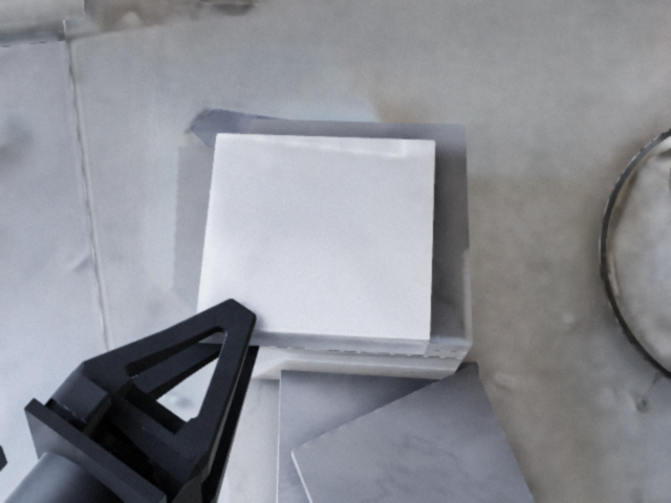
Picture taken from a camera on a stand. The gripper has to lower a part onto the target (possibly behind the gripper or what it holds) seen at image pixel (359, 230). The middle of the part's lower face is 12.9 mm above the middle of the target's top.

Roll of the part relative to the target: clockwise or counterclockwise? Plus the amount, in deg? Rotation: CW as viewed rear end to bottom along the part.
clockwise, 1 degree

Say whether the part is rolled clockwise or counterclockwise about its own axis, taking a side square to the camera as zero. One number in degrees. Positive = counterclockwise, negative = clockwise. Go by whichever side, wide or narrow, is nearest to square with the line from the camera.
3

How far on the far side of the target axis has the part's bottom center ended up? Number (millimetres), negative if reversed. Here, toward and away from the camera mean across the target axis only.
-14.9

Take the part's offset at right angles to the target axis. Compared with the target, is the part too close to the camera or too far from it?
Too close

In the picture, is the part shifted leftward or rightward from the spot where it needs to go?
It's shifted leftward.

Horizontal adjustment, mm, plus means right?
17.4 mm

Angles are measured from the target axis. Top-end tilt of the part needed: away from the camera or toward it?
The top end needs tilting 11° toward the camera.

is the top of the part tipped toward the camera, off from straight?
no

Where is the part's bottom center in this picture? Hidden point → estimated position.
(317, 246)

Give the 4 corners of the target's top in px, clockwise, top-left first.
(249, 116), (472, 124), (472, 346), (242, 340)

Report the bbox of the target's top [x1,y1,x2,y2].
[242, 116, 472, 346]

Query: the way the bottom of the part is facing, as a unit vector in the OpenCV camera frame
[-0.06, 0.44, 0.90]

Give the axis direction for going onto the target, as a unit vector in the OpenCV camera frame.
[-0.05, 0.25, 0.97]

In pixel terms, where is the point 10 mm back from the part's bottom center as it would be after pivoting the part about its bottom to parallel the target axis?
(318, 240)

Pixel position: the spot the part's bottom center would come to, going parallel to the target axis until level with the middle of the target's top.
(316, 253)

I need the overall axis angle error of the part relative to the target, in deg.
11 degrees
